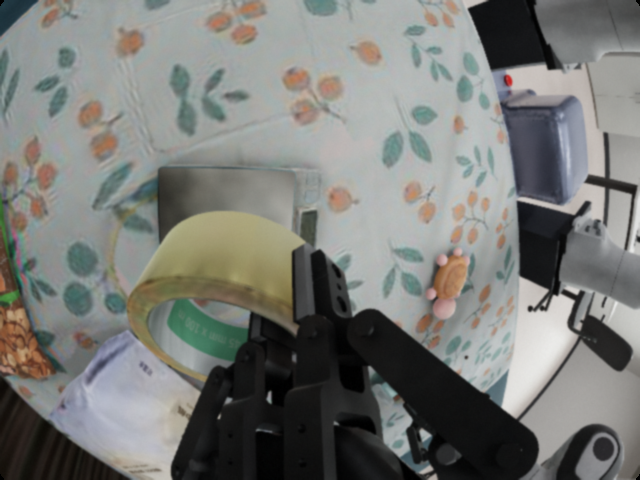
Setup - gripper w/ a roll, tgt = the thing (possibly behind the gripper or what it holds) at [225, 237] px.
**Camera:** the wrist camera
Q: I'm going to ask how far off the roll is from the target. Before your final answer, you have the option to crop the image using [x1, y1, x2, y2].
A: [140, 130, 470, 460]
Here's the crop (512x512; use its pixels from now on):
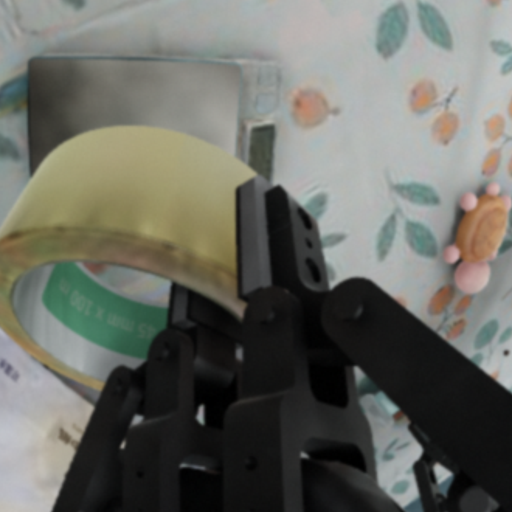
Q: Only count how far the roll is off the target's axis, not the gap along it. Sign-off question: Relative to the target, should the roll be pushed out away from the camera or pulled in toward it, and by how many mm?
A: In toward the camera, 16.9 mm
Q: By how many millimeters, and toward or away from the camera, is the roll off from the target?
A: 16.9 mm away from the camera.
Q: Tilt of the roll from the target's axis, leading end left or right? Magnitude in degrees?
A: Right, 19°
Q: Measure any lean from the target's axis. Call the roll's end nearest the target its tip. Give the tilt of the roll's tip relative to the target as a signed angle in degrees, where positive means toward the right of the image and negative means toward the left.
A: +19°
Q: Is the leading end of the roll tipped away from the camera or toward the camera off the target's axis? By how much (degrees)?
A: Toward, 21°
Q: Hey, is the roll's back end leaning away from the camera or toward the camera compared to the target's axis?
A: Away
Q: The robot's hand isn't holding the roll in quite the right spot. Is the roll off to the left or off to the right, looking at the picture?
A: It's off to the right.
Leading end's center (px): [155, 242]
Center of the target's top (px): [133, 166]
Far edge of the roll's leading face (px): [180, 318]
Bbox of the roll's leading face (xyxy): [30, 124, 293, 318]
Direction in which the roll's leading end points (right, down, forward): [-0.01, -0.60, 0.80]
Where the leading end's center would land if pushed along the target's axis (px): [148, 199]
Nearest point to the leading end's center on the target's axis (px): [135, 201]
